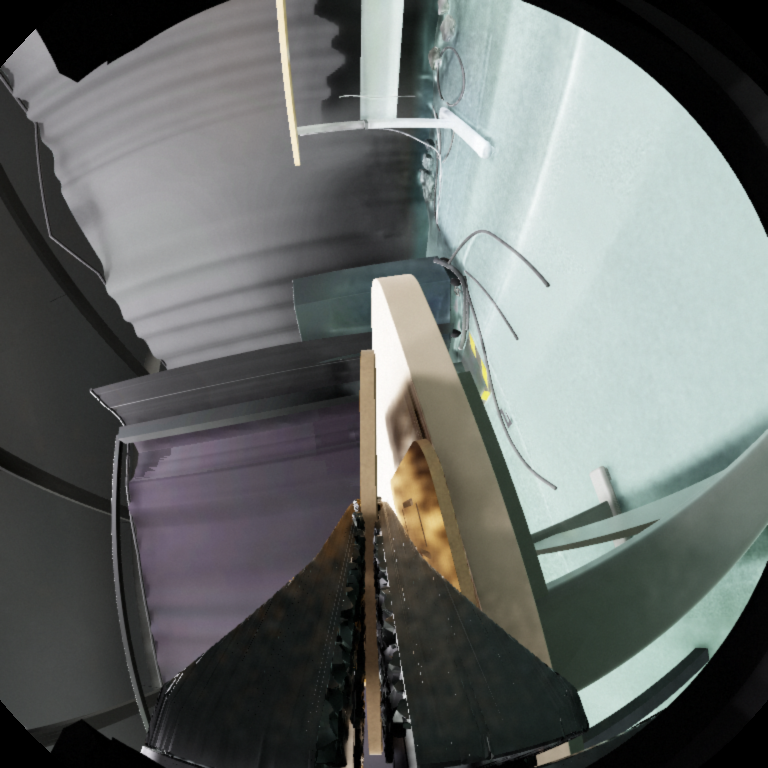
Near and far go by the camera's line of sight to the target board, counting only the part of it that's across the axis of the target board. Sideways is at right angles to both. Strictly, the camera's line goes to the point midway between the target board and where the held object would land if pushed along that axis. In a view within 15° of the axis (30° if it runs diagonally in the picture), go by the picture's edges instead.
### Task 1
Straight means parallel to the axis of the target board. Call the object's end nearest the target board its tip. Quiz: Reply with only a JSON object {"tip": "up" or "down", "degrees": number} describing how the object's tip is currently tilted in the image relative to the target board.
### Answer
{"tip": "down", "degrees": 12}
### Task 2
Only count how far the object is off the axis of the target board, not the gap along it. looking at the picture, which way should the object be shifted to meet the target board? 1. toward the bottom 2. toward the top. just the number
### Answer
1
